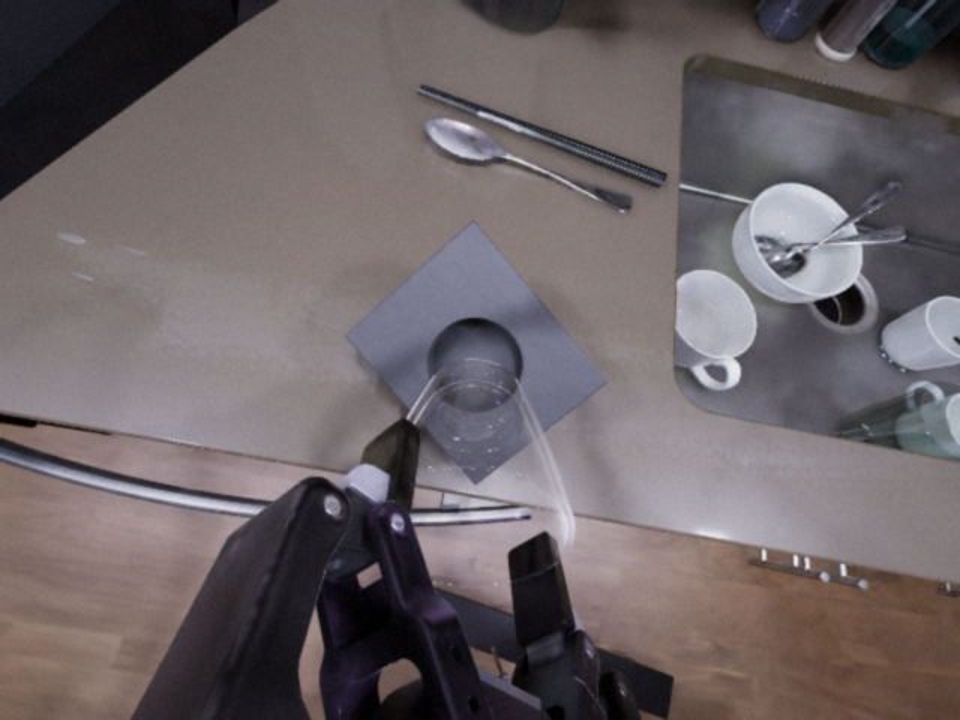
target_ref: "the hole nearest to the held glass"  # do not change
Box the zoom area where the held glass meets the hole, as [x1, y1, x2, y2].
[350, 220, 730, 600]
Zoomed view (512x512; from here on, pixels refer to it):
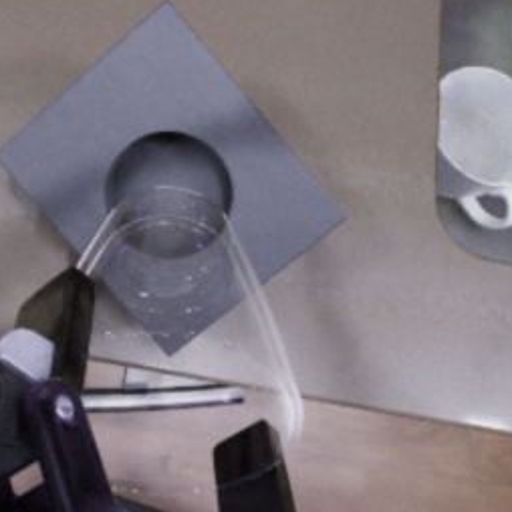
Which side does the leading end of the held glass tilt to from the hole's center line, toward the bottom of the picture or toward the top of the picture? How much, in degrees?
up, 27.3 deg
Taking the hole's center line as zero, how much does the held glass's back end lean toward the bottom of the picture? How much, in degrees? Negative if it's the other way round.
+27.3
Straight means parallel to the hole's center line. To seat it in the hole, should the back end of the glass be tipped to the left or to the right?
left
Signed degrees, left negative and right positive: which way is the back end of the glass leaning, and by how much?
+2.9°
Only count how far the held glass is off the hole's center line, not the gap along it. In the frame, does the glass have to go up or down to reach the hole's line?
It has to go up in the frame.
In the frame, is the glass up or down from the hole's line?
It's down from the line in the frame.
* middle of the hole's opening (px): (168, 196)
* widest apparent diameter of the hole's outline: 129 px
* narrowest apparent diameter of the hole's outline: 127 px
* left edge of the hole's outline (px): (104, 195)
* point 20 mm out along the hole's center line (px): (164, 204)
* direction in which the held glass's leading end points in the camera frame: [0.01, -0.59, 0.81]
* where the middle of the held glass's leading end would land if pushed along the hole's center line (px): (173, 218)
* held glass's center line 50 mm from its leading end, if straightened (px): (152, 275)
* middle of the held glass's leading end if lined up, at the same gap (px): (161, 209)
